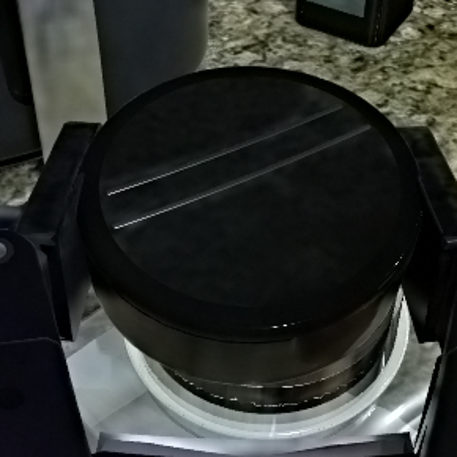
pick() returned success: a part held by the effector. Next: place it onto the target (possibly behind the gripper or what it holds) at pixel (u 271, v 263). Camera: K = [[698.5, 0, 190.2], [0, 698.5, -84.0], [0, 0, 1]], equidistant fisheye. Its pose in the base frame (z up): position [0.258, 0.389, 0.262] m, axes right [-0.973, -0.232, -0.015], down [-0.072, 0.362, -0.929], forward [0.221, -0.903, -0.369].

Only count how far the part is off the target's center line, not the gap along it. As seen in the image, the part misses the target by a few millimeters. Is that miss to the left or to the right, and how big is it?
To the left, 4.7 mm
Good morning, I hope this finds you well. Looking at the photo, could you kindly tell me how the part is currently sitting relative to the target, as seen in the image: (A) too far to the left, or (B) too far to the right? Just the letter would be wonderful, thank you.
A
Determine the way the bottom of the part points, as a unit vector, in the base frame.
[0.02, -0.13, -0.99]
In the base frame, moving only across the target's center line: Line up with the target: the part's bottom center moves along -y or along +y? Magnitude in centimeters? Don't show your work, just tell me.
0.10 cm -y
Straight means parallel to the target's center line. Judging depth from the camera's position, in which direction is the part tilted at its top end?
Toward the camera's position
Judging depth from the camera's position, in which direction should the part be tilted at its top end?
Away from the camera's position
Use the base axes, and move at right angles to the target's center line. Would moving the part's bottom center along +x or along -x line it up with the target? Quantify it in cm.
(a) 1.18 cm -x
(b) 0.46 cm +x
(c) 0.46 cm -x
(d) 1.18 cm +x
c
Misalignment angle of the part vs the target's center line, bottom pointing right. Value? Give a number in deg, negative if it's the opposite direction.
-1
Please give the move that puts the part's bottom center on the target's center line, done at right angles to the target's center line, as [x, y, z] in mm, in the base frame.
[-4.6, -1.0, 0.0]
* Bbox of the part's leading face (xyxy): [89, 133, 401, 387]
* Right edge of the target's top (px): (406, 266)
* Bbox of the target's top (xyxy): [135, 174, 406, 376]
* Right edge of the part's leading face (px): (402, 250)
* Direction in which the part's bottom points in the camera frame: [0.02, 0.87, 0.49]
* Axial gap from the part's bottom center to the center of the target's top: 0.54 cm
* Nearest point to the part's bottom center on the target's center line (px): (273, 244)
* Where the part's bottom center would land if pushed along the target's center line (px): (245, 264)
